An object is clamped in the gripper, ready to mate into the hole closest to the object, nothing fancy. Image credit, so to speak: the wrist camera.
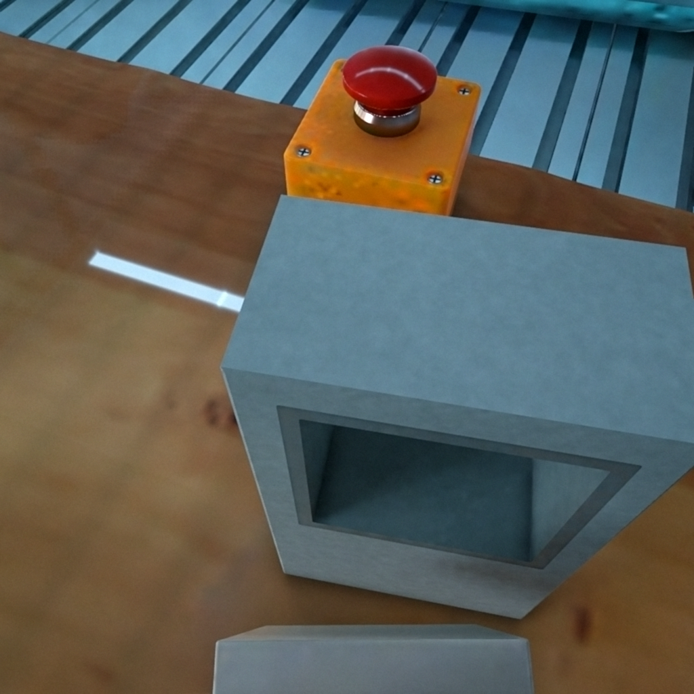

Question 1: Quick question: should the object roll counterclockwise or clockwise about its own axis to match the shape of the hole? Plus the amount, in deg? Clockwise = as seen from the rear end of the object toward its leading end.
Clockwise, 1 degree
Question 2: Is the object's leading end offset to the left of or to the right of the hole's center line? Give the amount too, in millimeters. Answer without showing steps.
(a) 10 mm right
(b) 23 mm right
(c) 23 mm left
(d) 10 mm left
d
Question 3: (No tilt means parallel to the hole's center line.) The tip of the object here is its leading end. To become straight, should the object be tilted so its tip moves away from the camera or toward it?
It should be tilted so its tip moves away from the camera.
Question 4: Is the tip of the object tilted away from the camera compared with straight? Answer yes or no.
no
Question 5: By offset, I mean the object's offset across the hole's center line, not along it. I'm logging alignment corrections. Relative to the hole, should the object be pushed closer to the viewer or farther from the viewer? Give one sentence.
It should be pushed closer to the viewer.
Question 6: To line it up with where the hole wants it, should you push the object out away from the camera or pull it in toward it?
Pull in
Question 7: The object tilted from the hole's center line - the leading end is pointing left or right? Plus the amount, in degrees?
Left, 10 degrees
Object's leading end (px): [370, 630]
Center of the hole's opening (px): [432, 501]
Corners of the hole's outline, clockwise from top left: [298, 418], [610, 471], [531, 562], [312, 522]
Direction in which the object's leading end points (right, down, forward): [-0.01, -0.93, 0.37]
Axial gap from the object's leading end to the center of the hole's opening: 28 mm
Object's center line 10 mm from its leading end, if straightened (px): [363, 678]
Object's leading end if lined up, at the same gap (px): [418, 626]
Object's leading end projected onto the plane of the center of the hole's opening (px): [388, 515]
